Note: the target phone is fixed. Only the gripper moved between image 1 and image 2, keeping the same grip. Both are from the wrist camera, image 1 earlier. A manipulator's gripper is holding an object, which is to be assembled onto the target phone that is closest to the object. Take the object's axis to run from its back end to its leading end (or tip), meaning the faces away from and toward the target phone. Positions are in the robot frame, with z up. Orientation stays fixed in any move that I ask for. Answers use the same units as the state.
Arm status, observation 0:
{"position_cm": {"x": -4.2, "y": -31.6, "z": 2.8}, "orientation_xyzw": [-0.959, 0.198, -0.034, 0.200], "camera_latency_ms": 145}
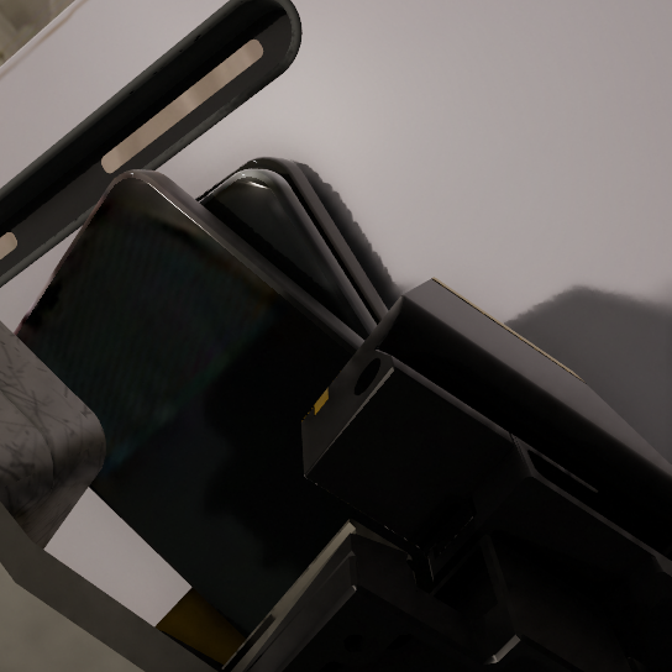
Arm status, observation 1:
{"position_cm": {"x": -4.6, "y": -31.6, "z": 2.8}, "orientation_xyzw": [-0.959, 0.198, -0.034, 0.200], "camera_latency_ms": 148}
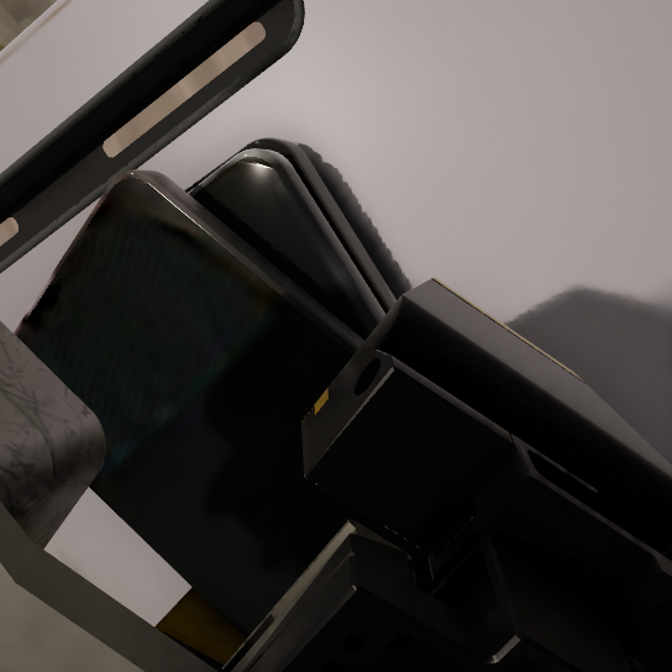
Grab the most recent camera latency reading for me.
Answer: 148 ms
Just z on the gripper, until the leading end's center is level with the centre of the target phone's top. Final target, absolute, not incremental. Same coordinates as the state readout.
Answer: {"x": -4.6, "y": -31.6, "z": 2.5}
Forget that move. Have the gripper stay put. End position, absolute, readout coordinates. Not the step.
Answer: {"x": -4.6, "y": -31.6, "z": 2.8}
